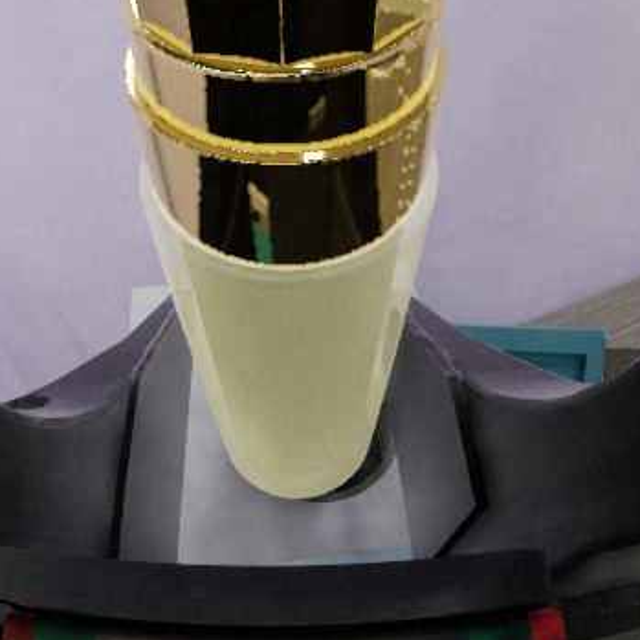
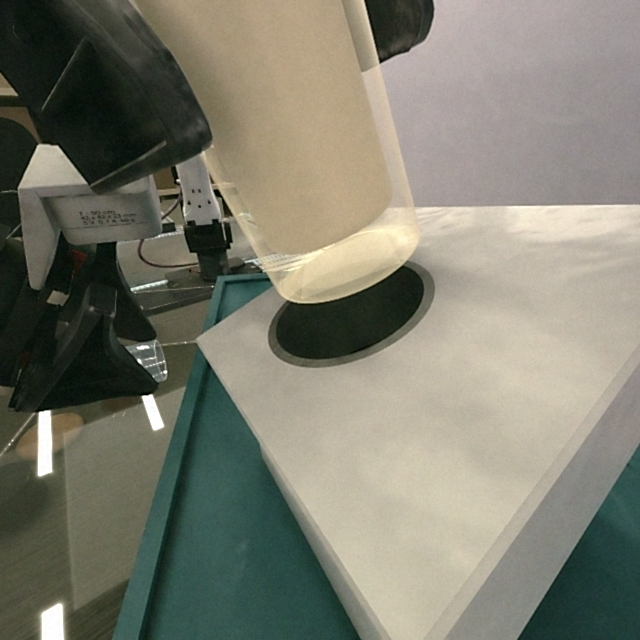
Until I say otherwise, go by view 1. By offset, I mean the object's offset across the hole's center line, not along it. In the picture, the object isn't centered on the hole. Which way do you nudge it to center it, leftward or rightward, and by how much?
Rightward, 6.9 mm

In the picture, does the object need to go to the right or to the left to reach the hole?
It needs to go to the right.

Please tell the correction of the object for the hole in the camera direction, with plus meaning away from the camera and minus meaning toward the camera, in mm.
+4.2 mm

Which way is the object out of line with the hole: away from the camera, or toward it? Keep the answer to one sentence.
It is out of line toward the camera.

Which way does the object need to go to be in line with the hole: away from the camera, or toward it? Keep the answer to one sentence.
It needs to go away from the camera.
